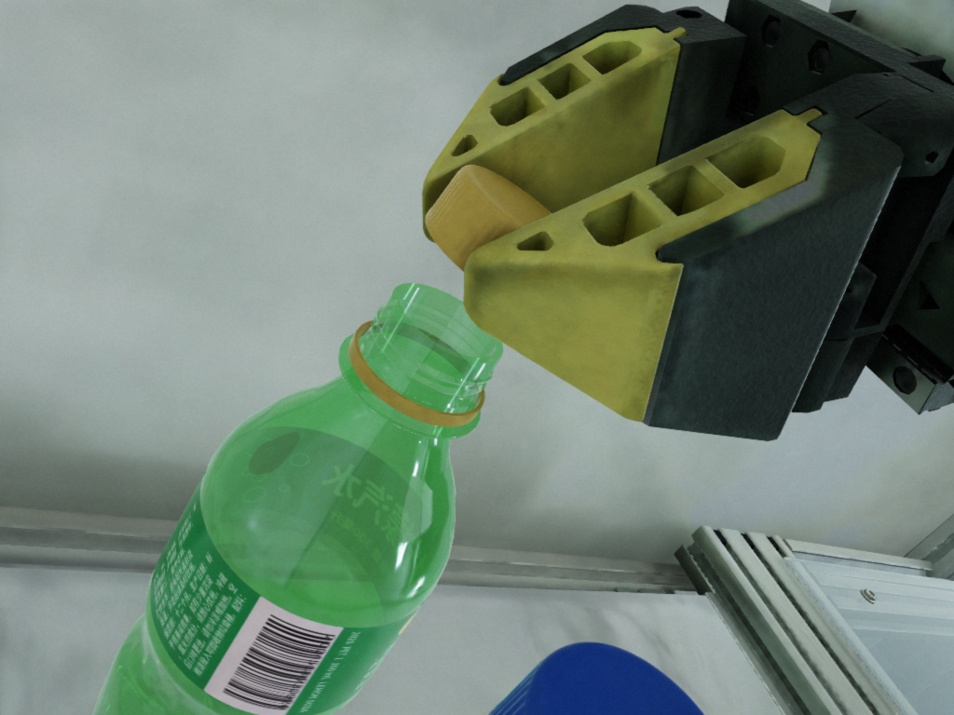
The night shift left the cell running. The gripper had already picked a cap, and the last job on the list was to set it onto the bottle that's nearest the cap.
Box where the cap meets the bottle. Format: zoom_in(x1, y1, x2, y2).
zoom_in(350, 170, 590, 410)
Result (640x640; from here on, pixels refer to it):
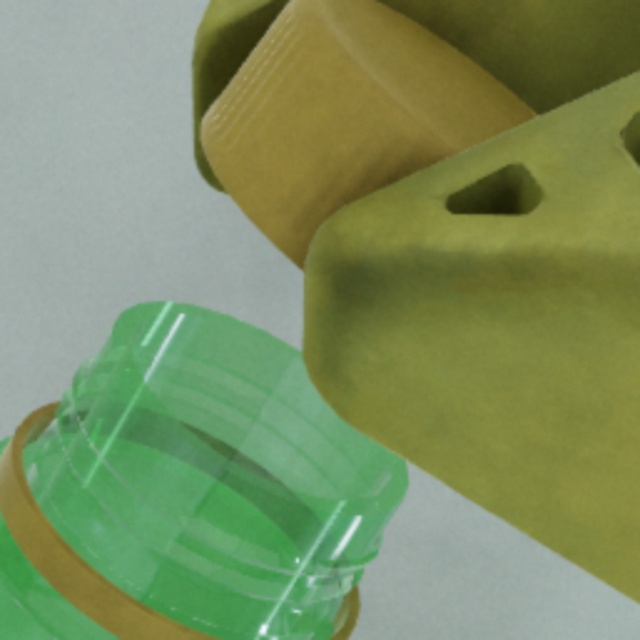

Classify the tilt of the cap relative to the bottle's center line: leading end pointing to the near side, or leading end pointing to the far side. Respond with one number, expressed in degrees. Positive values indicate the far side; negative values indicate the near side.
-1.6

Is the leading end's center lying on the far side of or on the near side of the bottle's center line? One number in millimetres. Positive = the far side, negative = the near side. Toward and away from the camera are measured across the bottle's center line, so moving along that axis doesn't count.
8.2

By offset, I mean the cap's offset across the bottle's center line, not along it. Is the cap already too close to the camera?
No

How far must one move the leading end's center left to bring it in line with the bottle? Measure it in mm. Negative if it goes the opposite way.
0.1
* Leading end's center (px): (366, 239)
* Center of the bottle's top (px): (264, 404)
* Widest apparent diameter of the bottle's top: 338 px
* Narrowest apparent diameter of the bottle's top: 139 px
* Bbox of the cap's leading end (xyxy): [198, 110, 524, 376]
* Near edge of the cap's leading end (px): (332, 296)
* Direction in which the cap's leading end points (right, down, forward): [-0.58, 0.71, 0.40]
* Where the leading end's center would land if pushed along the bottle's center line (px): (287, 367)
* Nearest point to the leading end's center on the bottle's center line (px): (346, 271)
